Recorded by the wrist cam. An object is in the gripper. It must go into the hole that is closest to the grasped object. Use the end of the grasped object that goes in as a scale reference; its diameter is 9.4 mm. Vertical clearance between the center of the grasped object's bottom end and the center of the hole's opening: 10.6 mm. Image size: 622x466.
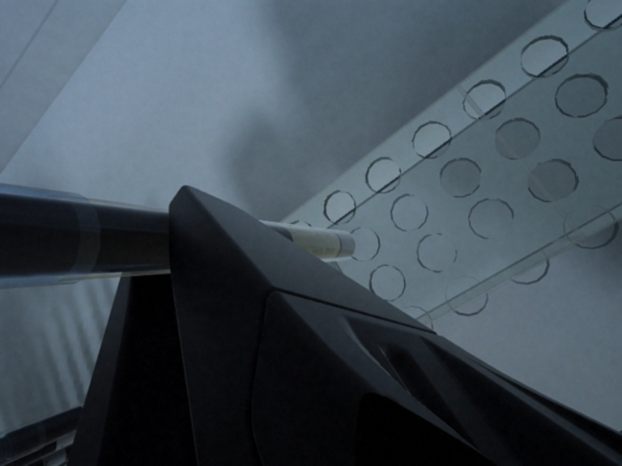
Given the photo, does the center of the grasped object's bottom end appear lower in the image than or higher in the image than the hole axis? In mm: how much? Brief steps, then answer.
Leading end at x=343, y=245, hole at x=362, y=244
Gap along the axis ≈ 10.6 mm
Pushed straight in, it lands at x=354, y=245
Its miss has a component of 1.6 px down in the image
Scale that way ≈ 2.9 px/mm
Offset = 1.6 / 2.9 = 0.6 mm
Answer: Lower, 0.6 mm

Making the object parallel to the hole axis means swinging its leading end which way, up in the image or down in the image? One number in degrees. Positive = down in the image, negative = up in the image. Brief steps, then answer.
Leading end at x=343, y=245
50 mm back along its center line: x=253, y=243
If it were straight, that would be at x=253, y=245
The difference has a component of 2.5 px up in the image
At about 4.98 px/mm, that's 2.5 / 4.98 = 0.5 mm
Its tail end leans asin(0.5 / 50) = 1° that way, so its leading end points down in the image
Answer: -1

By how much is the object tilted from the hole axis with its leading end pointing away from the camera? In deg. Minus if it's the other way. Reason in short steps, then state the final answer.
If it were straight, the object would be seen about 21° from end-on
It's seen about 21° from end-on
Its tail end leans 21 - 21 = 0°
Answer: 0

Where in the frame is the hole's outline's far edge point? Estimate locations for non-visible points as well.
x=345, y=244

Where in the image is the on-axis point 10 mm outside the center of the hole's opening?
x=352, y=244

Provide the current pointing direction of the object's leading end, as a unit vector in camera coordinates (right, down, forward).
[0.44, 0.04, 0.90]

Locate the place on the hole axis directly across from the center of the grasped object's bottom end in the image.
x=351, y=244
